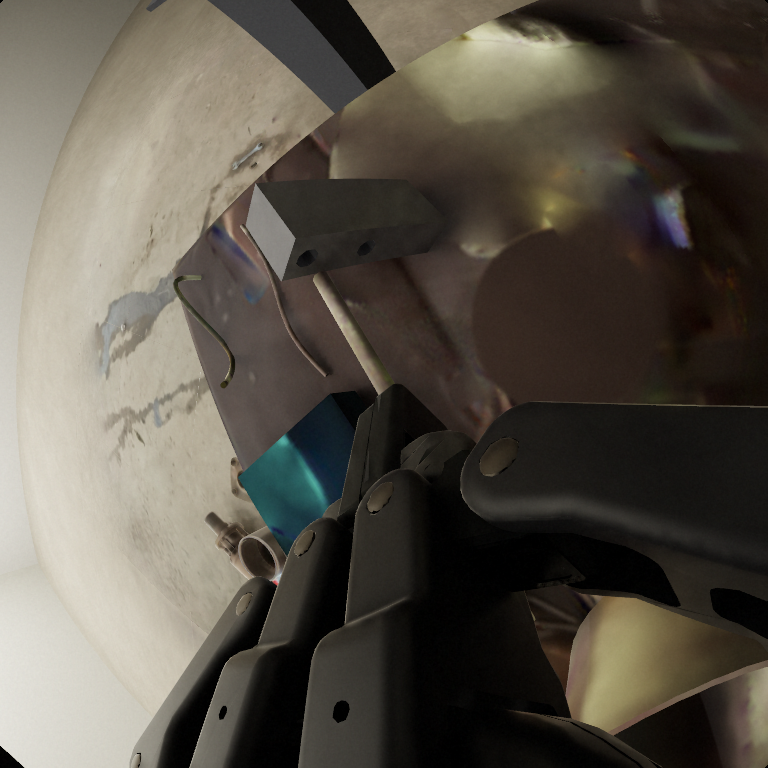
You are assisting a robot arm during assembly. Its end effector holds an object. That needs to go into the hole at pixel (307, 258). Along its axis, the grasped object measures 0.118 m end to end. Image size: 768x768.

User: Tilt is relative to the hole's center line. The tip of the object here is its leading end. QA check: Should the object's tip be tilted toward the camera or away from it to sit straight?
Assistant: The tip should be tilted 10.3° toward the camera.
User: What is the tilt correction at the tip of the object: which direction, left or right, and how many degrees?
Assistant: Left, 3.6°
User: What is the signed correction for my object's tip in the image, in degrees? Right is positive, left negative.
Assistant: -3.6°
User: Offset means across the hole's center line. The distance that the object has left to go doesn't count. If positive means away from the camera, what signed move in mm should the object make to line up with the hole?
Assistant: -8.9 mm
